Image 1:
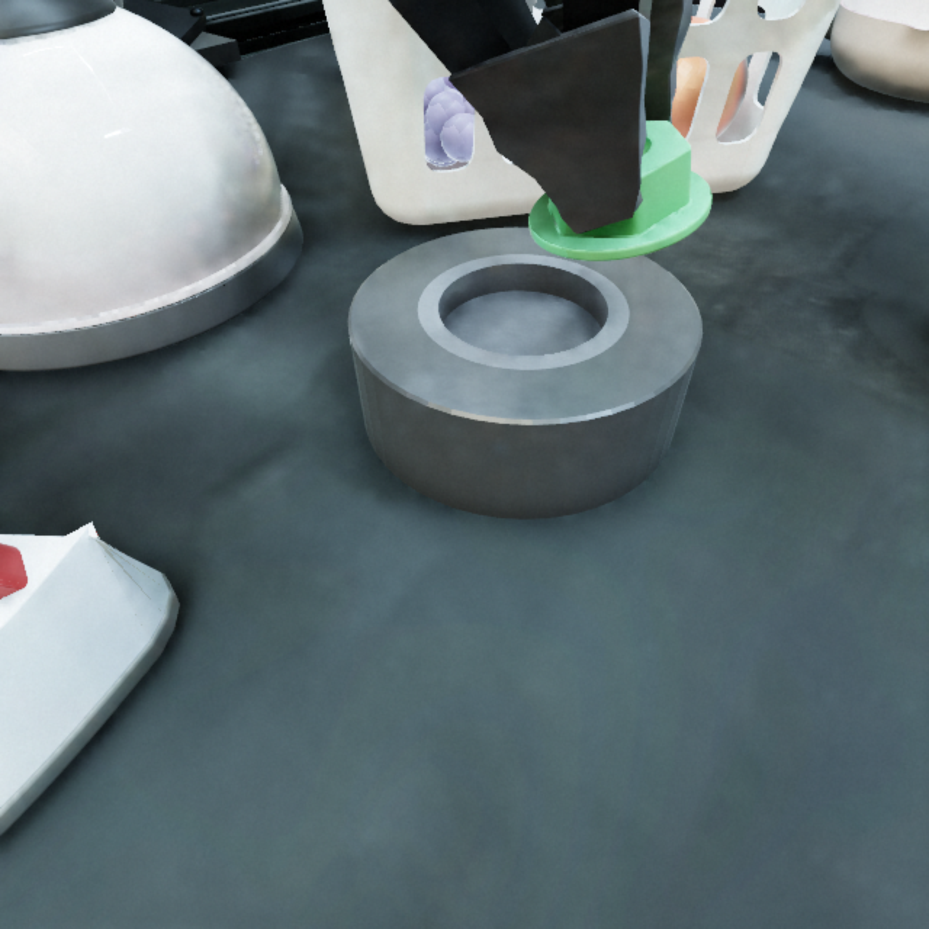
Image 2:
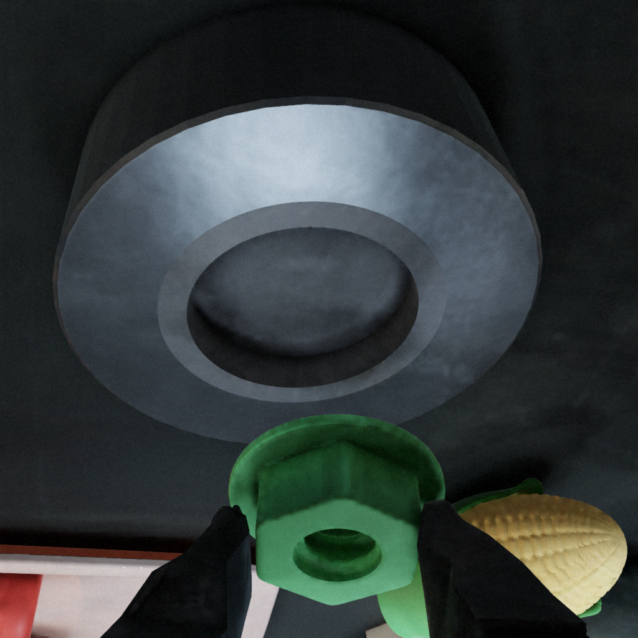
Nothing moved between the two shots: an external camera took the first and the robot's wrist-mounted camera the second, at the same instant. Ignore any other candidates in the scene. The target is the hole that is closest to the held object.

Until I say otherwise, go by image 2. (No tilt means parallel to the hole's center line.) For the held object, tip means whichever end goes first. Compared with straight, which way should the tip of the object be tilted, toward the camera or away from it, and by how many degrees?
Toward the camera, 11°
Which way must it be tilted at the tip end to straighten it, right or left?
left
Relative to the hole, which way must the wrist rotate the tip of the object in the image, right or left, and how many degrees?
Left, 5 degrees
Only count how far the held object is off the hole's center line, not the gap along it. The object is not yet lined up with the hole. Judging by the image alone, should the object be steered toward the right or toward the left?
Toward the left
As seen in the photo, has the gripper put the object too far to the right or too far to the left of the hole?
It has put it too far to the right.
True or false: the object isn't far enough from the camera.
False
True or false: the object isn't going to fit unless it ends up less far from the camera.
True
